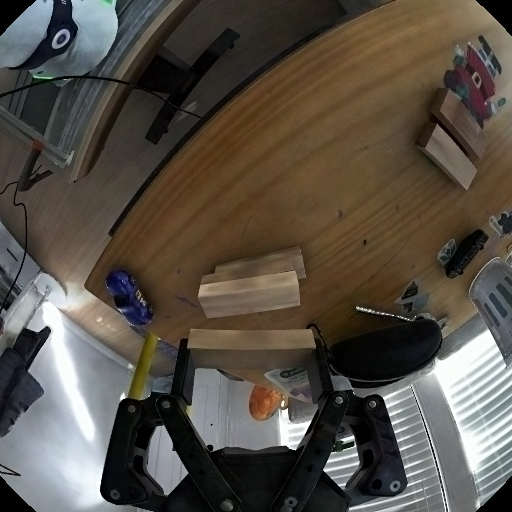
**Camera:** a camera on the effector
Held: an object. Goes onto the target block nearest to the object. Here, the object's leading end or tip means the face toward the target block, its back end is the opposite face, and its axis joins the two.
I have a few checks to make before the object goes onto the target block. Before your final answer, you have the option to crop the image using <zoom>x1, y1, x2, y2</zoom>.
<zoom>180, 200, 390, 410</zoom>
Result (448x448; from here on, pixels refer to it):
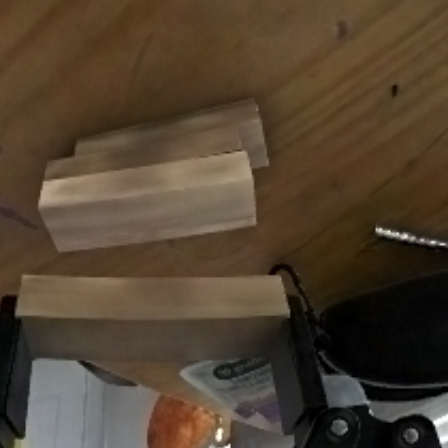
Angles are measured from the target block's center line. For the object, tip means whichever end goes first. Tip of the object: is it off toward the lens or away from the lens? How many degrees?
Away from the lens, 2°
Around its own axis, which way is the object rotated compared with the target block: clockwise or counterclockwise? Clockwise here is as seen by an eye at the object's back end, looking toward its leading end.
clockwise
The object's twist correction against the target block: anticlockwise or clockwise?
The twist correction is anticlockwise.
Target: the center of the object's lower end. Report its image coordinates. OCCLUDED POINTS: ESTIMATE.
(151, 302)
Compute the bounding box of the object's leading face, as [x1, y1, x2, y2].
[22, 273, 280, 320]
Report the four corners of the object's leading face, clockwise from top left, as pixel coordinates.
(22, 273), (280, 274), (265, 319), (34, 320)
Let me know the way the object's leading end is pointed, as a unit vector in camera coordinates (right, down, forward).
[-0.04, -0.55, 0.83]
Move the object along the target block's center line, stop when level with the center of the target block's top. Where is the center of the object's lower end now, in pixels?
(149, 218)
